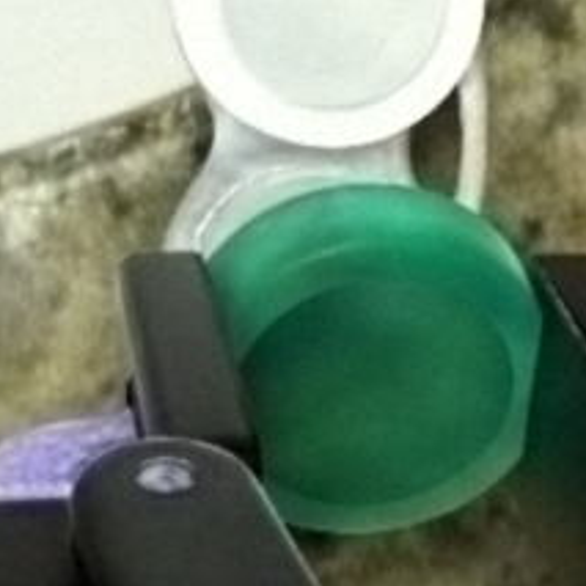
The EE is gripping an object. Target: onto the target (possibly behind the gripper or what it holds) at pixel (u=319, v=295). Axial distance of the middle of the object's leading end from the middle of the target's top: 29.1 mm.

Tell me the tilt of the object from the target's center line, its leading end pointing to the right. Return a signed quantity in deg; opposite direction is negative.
-1
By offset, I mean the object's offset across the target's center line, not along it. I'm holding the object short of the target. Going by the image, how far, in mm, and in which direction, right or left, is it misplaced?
1.7 mm, left
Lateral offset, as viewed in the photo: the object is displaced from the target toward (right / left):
Left
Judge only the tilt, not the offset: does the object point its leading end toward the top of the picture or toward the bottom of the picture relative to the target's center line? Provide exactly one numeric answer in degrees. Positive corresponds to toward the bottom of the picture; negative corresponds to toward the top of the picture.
-28
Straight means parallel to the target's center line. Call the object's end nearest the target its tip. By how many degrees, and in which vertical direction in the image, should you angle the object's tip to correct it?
28° down
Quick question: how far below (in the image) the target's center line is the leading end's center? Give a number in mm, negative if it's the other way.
-0.8
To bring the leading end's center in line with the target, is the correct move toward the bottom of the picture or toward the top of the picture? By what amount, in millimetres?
0.8 mm down
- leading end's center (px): (353, 331)
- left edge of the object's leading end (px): (177, 333)
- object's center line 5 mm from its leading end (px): (363, 366)
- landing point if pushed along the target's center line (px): (303, 287)
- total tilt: 28°
